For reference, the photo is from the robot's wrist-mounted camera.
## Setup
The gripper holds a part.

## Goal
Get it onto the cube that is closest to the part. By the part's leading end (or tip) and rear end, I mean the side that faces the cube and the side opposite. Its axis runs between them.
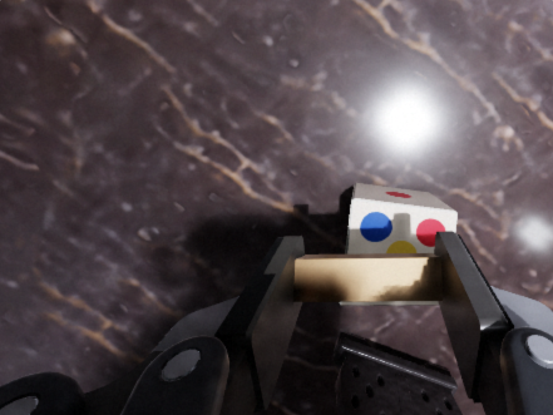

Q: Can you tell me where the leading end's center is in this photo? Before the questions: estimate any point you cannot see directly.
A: [368, 272]

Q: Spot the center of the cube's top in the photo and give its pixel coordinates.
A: [399, 256]

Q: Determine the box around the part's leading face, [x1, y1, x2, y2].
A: [299, 252, 433, 292]

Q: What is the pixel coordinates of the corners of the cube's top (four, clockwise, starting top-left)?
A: [346, 199], [459, 206], [448, 308], [340, 306]

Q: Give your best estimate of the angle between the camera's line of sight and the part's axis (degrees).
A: 8.9°

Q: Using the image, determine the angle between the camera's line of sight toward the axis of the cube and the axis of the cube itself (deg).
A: 25.0°

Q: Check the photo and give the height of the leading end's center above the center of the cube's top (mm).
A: 36.6 mm

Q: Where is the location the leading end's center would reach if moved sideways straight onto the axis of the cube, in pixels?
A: [413, 298]

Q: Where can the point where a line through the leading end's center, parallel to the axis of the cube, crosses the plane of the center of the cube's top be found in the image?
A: [366, 236]

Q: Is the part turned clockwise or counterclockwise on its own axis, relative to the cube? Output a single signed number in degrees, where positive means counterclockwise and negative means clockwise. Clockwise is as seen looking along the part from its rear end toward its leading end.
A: 3.1

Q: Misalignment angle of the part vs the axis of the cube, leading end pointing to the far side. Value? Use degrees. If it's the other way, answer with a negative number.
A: 17.7

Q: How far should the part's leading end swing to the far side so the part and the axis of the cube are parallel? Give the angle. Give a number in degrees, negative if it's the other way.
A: -17.7

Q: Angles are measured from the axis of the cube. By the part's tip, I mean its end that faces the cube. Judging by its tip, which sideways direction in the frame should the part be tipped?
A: Right

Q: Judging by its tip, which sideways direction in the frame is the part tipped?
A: Left

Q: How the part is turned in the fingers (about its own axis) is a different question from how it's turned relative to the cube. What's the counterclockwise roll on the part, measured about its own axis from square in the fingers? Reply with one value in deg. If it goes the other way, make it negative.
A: -0.6

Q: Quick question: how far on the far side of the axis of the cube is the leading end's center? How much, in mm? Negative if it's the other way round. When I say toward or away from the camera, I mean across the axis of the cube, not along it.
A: -13.8

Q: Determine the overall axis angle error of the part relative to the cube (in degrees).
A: 18.0°
